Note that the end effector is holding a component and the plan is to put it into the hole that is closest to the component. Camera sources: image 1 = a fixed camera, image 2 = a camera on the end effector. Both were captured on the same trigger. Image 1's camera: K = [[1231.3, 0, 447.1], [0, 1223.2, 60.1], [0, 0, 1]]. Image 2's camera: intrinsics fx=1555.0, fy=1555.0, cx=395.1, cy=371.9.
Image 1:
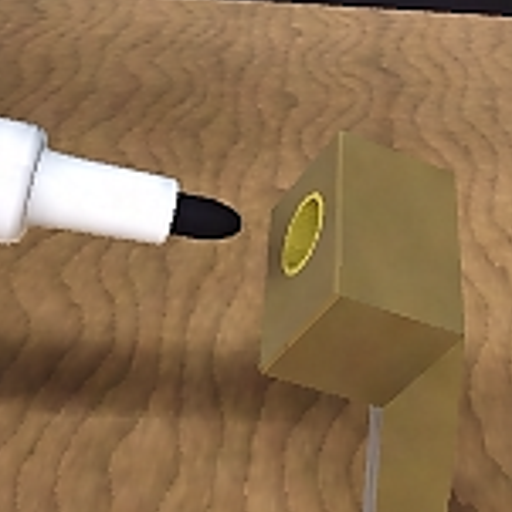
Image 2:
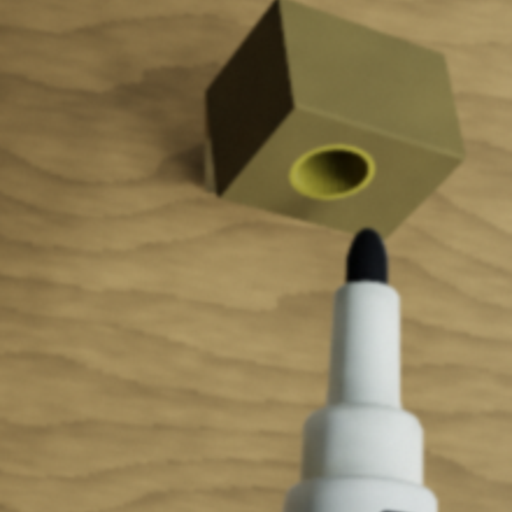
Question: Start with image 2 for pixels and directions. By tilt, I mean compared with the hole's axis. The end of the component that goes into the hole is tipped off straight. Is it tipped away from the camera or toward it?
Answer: toward
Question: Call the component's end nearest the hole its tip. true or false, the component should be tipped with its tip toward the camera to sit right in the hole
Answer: false
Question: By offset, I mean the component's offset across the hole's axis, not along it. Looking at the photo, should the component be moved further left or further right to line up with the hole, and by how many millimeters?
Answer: Further left, 2.7 mm
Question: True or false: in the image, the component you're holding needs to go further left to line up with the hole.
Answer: True
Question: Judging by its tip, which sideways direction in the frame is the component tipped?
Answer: Right
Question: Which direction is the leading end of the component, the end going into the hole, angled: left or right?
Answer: right
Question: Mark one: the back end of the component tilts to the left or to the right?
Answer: left
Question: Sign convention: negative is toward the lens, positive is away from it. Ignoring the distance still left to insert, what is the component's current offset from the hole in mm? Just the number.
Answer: 0.7
